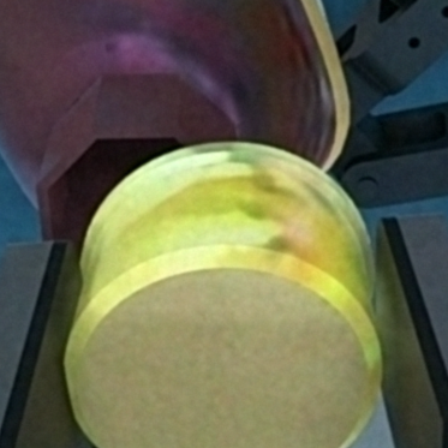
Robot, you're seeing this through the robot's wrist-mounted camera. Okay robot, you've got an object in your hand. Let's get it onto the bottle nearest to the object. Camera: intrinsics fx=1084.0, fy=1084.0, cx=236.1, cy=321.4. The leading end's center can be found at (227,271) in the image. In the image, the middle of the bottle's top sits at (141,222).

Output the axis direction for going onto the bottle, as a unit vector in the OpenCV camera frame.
[-0.03, -0.53, 0.85]
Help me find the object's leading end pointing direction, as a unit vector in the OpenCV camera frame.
[-0.01, -0.55, 0.84]
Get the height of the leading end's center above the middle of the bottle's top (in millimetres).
17
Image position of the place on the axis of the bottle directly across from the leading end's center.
(134,287)
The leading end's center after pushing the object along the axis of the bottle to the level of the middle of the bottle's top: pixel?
(224,207)
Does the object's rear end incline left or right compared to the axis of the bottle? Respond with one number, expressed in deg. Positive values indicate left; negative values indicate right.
1
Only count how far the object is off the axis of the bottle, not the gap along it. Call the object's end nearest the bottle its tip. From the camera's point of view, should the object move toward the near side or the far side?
Toward the far side.
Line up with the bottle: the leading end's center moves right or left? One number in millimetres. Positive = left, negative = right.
11
